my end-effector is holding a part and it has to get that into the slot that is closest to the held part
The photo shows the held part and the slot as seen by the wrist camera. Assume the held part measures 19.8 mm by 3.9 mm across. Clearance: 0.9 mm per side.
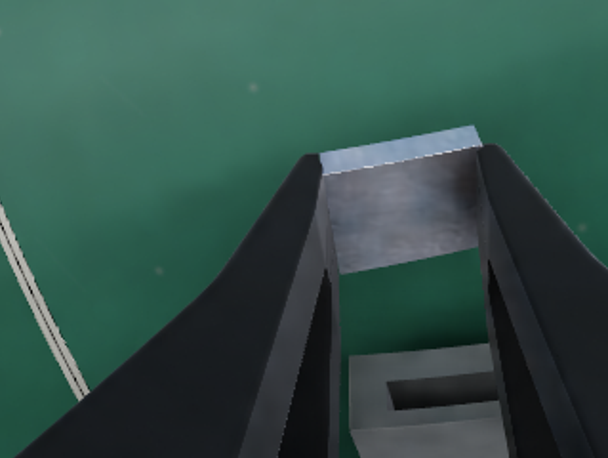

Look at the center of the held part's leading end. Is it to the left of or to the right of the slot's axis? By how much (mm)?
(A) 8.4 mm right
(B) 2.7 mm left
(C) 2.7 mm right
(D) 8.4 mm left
B
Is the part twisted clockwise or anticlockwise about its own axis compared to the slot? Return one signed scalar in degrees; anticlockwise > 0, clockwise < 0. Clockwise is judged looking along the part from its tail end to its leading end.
11
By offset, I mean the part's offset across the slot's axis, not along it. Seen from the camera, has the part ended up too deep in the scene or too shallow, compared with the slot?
Too deep
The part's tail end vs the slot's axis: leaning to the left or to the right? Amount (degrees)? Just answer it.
Right, 4 degrees
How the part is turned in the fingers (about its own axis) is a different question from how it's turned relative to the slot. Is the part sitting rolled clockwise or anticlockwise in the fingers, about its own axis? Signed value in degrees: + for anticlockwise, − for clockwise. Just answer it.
10
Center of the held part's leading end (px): (409, 250)
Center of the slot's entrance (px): (454, 390)
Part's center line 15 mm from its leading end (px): (402, 176)
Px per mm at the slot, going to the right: 6.4
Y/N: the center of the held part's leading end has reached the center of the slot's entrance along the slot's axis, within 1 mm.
No
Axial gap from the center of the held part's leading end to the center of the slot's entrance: 31.6 mm
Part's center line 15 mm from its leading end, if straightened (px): (395, 179)
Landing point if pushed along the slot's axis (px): (432, 362)
